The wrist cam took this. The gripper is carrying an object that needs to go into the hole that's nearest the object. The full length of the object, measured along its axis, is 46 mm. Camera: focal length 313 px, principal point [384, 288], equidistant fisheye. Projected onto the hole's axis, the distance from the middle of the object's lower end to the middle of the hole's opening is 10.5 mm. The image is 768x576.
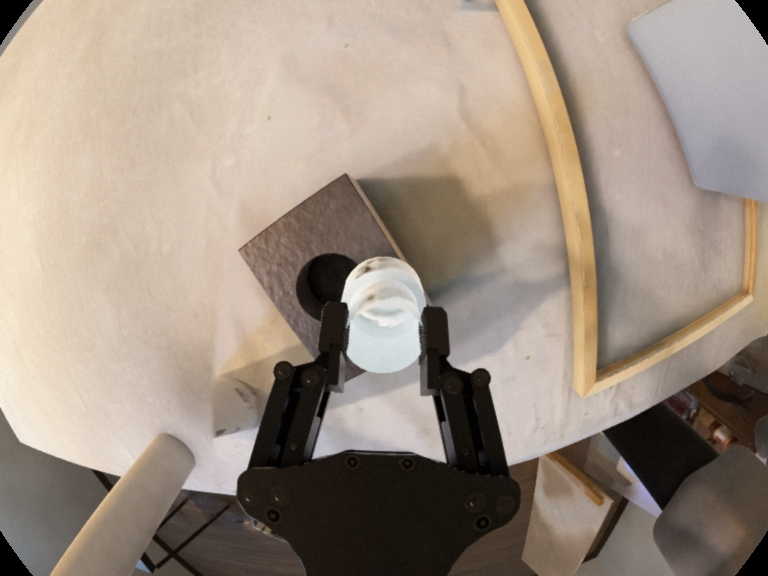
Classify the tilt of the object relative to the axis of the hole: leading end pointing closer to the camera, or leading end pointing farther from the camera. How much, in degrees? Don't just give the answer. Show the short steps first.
Leading end at [382, 291]
30 mm back along its center line: [382, 321]
If it were straight, that would be at [381, 312]
The difference has a component of 9.3 px farther from the camera
At about 2.32 px/mm, that's 9.3 / 2.32 = 4.0 mm
Its rear end leans asin(4.0 / 30) = 8° that way, so its leading end points closer to the camera
Answer: Closer, 8°
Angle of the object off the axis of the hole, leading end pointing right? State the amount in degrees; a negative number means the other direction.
-3
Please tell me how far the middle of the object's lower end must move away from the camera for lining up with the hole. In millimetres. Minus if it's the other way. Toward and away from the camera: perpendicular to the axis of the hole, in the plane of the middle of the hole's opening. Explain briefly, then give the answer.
Leading end at [382, 291], hole at [331, 289]
Gap along the axis ≈ 10.5 mm
Pushed straight in, it lands at [383, 285]
Its miss has a component of 20.7 px closer to the camera
Scale that way ≈ 1.81 px/mm
Offset = 20.7 / 1.81 = 11.4 mm
Answer: +11.4
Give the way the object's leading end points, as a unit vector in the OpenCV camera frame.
[0.00, -0.41, 0.91]
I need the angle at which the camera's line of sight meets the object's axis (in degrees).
25°
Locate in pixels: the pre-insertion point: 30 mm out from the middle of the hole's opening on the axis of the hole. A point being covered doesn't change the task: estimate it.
[319, 307]
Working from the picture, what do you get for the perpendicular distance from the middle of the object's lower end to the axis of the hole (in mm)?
27.9 mm
